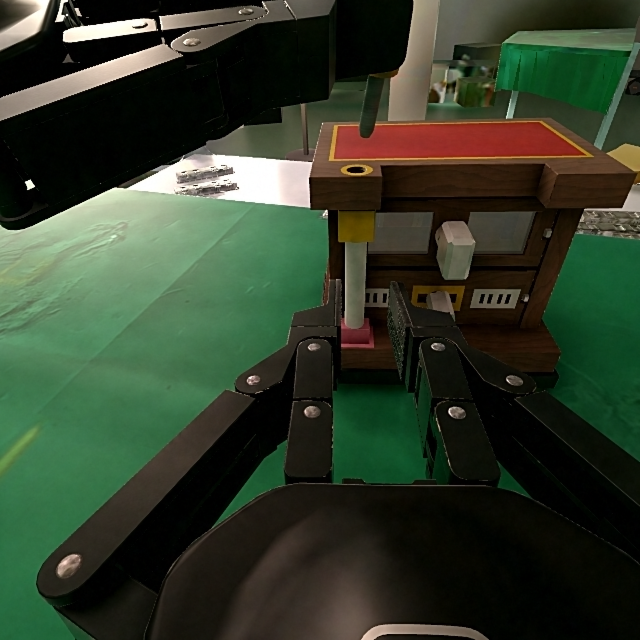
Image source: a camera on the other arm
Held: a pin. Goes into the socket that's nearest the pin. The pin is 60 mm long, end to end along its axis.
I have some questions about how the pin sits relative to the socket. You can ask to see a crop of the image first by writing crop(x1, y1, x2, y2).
crop(230, 20, 410, 200)
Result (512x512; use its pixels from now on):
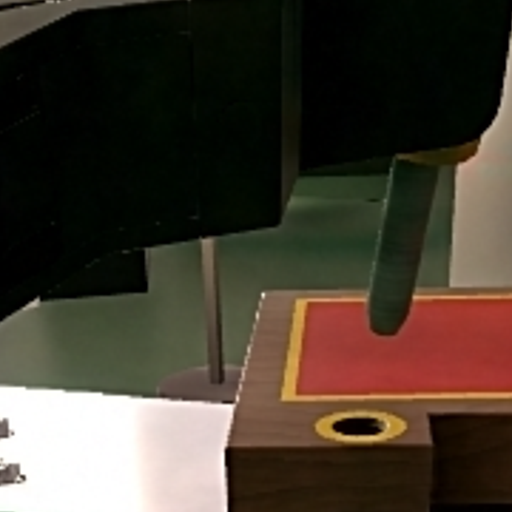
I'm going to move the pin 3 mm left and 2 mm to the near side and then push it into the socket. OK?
Not yet. Tilt the pin's back end 9° left and 14° to the far side, pivoting on its bottom. Then make that move, and guide it straight in.
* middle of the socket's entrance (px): (360,426)
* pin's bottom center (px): (383,330)
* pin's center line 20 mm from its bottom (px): (414,175)
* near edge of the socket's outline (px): (360,434)
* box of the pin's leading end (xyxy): [365, 320, 401, 340]
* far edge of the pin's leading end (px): (384,320)
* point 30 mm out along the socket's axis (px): (365,188)
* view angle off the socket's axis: 72°
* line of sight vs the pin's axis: 62°
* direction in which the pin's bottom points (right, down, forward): [-0.10, 0.60, 0.80]
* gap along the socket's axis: 12 mm
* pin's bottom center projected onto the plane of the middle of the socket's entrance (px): (380,421)
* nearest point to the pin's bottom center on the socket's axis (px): (362,334)
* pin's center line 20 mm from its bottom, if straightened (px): (389,162)
